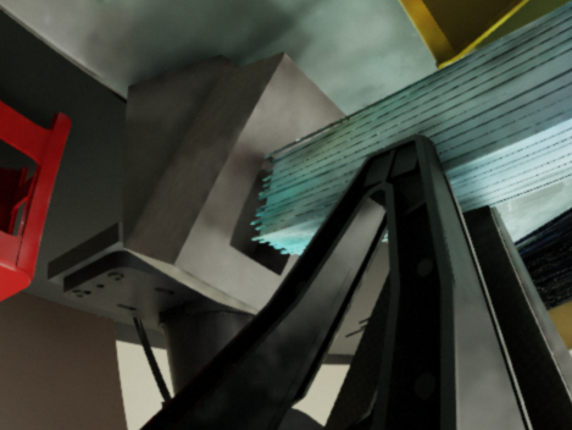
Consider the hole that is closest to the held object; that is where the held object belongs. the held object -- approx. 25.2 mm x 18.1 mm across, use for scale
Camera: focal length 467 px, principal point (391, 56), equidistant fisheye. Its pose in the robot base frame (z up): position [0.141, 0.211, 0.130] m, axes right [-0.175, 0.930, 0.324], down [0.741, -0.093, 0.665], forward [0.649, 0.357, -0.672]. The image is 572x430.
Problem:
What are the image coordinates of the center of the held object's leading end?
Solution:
(280, 209)
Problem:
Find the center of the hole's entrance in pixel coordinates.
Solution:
(273, 215)
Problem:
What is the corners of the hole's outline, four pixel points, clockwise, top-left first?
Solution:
(267, 153), (315, 192), (281, 276), (225, 242)
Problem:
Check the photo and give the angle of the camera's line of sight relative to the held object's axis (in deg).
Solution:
40.1
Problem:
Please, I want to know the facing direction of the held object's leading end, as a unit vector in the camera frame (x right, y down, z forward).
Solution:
[-0.75, 0.44, 0.49]
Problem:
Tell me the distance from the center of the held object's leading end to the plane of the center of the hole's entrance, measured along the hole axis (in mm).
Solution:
4
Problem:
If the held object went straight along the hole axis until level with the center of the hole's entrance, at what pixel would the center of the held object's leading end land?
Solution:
(271, 208)
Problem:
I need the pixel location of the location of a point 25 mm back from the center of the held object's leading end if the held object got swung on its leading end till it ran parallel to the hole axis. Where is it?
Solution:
(349, 210)
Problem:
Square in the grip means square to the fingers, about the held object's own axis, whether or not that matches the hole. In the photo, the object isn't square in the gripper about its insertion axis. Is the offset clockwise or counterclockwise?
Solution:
Counterclockwise
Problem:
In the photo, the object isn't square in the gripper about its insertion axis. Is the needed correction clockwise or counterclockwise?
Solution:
Clockwise
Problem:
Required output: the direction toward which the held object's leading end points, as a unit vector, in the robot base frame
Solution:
[0.78, -0.56, -0.28]
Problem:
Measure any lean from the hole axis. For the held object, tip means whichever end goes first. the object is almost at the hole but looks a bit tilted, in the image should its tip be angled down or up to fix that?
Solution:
its tip should be angled up.
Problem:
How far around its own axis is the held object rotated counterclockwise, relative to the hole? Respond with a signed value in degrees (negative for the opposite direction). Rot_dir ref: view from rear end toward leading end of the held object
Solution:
5.3
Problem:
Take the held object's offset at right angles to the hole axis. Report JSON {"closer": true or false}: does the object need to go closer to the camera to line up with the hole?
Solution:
{"closer": false}
